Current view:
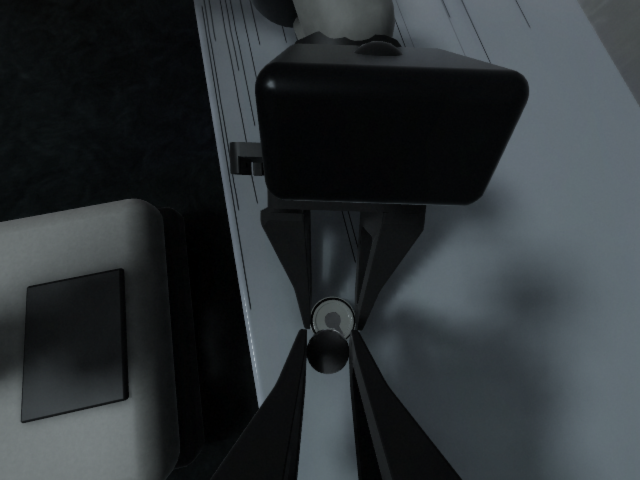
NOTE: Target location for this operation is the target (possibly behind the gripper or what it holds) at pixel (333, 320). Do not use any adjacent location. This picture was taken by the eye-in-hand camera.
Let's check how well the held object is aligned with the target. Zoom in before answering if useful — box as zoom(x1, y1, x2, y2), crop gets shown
zoom(260, 280, 390, 410)
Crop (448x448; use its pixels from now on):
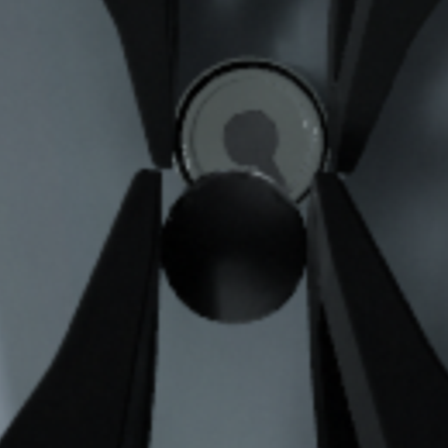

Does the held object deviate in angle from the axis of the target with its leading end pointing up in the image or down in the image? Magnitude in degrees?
Hard to tell from this view: somewhere between 24° up and 19° down. I'd look again from closer, or from another side.

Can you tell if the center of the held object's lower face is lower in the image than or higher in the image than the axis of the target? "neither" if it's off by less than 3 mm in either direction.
lower

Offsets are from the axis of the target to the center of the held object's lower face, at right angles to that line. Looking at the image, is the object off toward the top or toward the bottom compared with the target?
It's off toward the bottom of the image.

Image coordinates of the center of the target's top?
(252, 140)

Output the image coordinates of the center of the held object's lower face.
(233, 241)

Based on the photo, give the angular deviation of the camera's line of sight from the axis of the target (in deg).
4

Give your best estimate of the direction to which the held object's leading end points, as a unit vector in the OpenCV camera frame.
[-0.01, 0.11, 0.99]

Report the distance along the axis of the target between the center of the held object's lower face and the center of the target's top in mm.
Can't tell exactly from nearly end-on: roughly 20 to 39 mm. A look from the side would help.

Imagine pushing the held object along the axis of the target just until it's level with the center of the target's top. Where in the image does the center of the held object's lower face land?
(225, 209)
